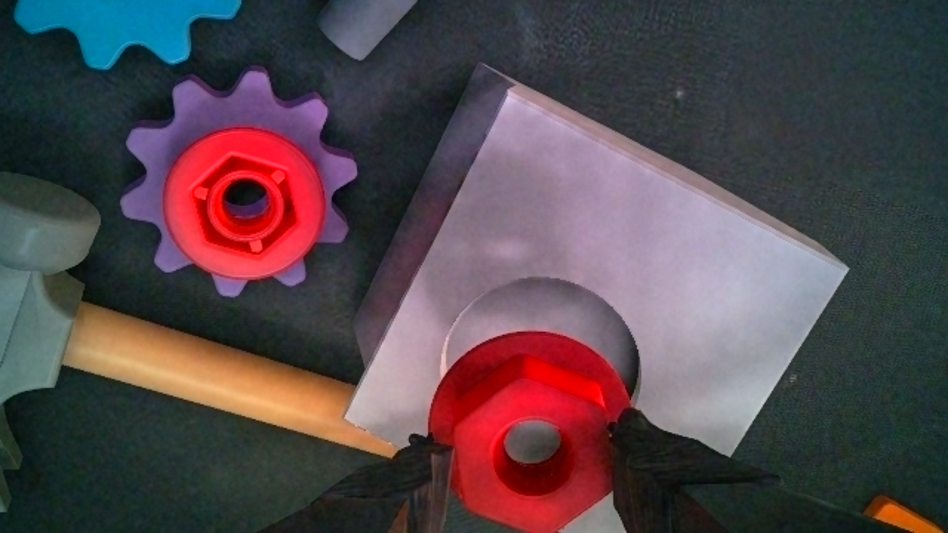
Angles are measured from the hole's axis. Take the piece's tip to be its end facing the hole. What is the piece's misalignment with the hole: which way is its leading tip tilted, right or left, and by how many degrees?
Left, 6 degrees
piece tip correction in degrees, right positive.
6
